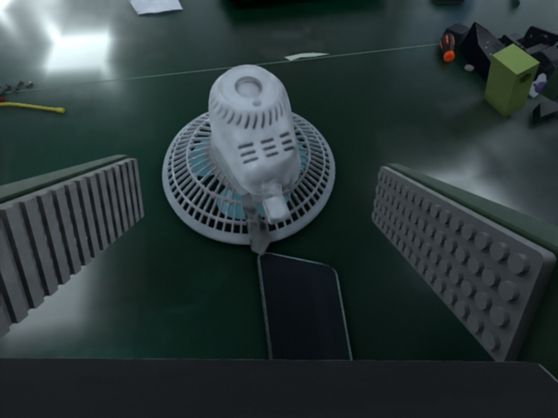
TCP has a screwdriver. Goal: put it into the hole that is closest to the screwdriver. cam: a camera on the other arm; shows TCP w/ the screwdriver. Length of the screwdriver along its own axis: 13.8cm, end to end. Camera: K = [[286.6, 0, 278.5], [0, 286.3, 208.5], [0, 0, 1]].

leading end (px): [537, 85]
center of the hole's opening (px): [524, 78]
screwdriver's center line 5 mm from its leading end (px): [540, 86]
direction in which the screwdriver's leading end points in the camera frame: [-0.26, -0.71, 0.66]
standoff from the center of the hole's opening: 18.5 mm
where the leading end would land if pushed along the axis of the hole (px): [528, 78]
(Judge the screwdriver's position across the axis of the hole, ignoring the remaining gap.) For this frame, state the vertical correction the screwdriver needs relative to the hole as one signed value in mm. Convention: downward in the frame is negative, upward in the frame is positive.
-3.0 mm
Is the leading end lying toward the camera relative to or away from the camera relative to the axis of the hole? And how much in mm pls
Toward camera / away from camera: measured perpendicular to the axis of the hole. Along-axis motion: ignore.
Hard to tell from this view: probably between 3.0 mm toward and 10.0 mm away. A closer look or another angle would help.
